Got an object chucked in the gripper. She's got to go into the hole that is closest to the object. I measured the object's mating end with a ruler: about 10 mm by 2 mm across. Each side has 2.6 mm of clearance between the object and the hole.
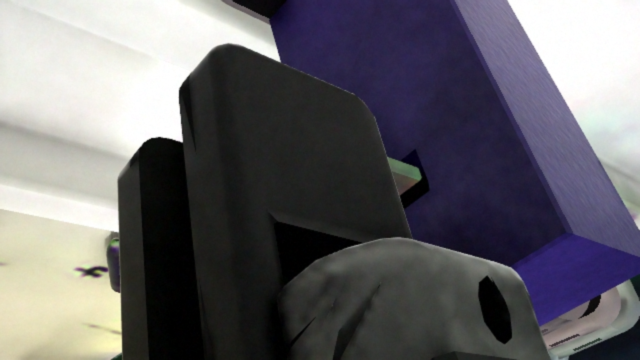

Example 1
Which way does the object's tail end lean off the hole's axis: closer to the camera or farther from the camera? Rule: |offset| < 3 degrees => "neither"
neither
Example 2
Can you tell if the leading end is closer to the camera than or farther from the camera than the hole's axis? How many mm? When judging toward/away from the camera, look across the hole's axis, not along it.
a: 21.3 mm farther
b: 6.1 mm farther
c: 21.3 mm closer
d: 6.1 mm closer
d
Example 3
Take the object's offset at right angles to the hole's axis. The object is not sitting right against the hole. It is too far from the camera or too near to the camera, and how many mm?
Too near to the camera, by 6.1 mm.
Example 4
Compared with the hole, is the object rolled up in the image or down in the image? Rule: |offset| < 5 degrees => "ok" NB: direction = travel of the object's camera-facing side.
ok
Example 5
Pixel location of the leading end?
[393, 193]
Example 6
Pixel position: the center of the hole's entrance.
[385, 197]
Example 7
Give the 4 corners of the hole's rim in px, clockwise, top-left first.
[345, 204], [415, 148], [431, 189], [357, 243]
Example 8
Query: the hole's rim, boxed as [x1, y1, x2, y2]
[345, 148, 431, 243]
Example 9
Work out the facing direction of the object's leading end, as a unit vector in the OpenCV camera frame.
[0.74, 0.22, 0.63]
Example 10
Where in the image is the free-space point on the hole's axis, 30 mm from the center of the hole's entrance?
[216, 144]
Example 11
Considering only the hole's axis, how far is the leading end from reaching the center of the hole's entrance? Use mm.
5.0 mm
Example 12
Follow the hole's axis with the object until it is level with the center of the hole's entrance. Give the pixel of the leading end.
[417, 201]
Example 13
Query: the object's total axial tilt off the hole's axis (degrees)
1
